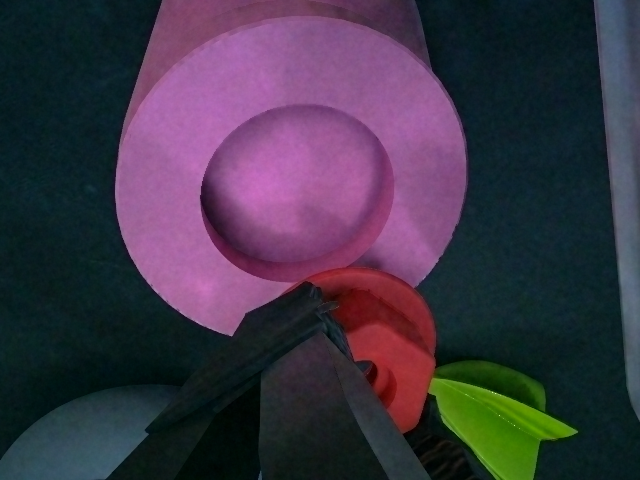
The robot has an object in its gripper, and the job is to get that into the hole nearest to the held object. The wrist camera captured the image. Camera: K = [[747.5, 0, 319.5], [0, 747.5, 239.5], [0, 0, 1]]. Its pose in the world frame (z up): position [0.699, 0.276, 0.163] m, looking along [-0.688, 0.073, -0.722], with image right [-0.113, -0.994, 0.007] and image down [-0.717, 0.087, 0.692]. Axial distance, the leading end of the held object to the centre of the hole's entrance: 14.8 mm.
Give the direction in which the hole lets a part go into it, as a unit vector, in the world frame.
[-0.23, 0.21, -0.95]

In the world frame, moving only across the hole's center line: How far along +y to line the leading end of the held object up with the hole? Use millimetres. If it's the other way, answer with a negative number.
2

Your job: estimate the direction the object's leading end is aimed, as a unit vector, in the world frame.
[-0.28, 0.23, -0.93]

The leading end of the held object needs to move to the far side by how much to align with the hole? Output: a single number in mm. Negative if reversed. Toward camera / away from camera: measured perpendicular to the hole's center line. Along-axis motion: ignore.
-24

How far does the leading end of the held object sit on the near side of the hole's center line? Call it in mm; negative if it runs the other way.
-24

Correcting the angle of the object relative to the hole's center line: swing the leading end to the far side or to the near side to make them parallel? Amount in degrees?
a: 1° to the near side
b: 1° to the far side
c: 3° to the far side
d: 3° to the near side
d

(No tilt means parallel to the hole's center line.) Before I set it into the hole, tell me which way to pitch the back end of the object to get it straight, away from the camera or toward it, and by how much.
Away from the camera by 3°

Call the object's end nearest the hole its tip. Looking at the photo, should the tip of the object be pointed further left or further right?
It should be pointed further right.
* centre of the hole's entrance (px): (299, 198)
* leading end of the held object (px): (342, 350)
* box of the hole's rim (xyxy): [200, 103, 394, 282]
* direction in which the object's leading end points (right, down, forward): [-0.20, -0.42, 0.88]
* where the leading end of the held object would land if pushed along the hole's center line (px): (326, 305)
